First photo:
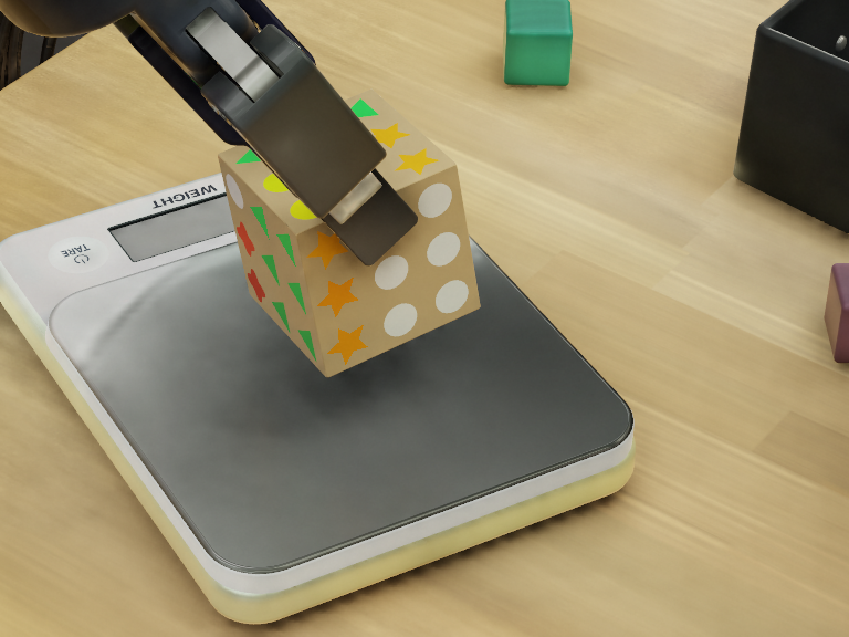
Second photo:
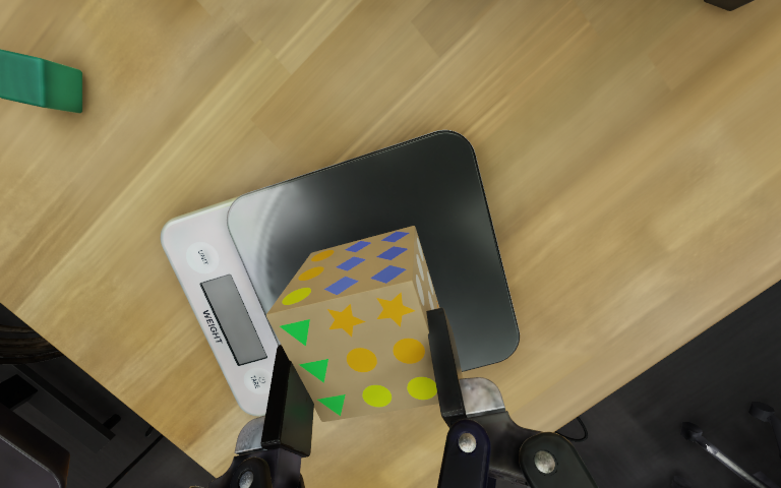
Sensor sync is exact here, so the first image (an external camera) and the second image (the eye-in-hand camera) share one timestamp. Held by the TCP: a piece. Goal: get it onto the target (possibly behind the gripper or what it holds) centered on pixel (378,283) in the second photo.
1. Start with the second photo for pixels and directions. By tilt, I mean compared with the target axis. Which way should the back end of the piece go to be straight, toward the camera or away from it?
Toward the camera, by 10°.
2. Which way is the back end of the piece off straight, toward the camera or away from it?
Away from the camera, by 10°.
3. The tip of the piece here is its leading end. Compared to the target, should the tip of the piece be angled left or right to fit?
Left.
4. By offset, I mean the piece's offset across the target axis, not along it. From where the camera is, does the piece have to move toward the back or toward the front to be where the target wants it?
back
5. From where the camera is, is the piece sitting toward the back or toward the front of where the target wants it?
front
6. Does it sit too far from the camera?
No.
